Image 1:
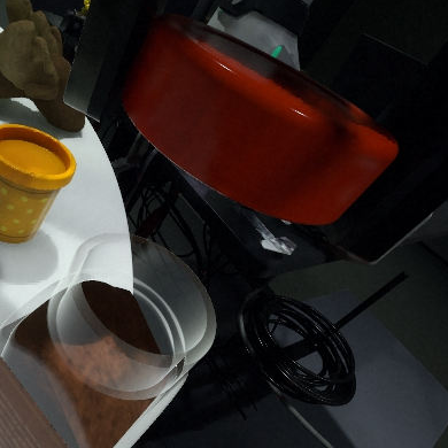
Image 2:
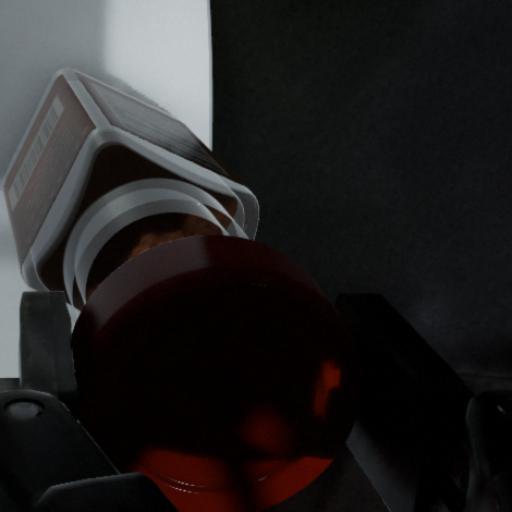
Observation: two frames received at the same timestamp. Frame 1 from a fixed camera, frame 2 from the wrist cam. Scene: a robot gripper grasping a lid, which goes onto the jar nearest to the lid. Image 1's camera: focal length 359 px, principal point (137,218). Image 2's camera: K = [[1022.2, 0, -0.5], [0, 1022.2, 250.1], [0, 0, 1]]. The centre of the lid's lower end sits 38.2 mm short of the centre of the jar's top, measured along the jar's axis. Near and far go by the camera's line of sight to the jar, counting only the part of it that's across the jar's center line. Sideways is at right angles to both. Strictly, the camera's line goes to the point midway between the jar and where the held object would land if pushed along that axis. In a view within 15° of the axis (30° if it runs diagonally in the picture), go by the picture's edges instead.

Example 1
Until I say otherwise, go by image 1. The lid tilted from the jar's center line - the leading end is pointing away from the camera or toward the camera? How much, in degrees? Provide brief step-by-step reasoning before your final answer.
If it were straight, the lid would be seen about 75° from end-on
It's seen about 73° from end-on
Its rear end leans 75 - 73 = 2° toward the camera, so its leading end points away from the camera
So: 2 degrees away

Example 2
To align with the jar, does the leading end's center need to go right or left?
right

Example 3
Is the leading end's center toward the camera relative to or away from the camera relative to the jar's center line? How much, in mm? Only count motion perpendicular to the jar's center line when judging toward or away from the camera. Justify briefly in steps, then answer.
Image 1: leading end at (232,143), jar at (147,289)
Image 2: leading end at (201,360), jar at (166,291)
Let g be the gap along the axis, d the offset away from image 1's camera, and s the offset to the right in image 1
s ≈ -3.2 mm
In image 1 it looks 30.8 mm out along the axis: 0.76 g + 0.65 d + 0.02 s = 30.8
In image 2 it looks 12.6 mm out along the axis: 0.43 g - 0.68 d + 0.59 s = 12.6
Solving: g = 38.2 mm, d = 2.8 mm
So: 2.8 mm away

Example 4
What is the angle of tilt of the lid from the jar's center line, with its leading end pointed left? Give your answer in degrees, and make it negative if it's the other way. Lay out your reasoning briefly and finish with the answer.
Leading end at (232,143)
10 mm back along its center line: (263,93)
If it were straight, that would be at (266,94)
The difference has a component of 2.4 px left
At about 5.9 px/mm, that's 2.4 / 5.9 = 0.4 mm
Its rear end leans asin(0.4 / 10) = 2° that way, so its leading end points right
So: -2
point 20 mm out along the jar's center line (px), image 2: (190,333)
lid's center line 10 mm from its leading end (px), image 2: (214,390)
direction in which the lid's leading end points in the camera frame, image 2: [-0.01, -0.37, 0.93]
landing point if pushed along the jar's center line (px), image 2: (155,274)
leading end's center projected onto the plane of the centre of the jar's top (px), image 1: (140,274)

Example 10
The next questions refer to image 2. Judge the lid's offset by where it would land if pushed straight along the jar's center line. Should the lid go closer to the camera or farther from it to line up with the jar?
Farther
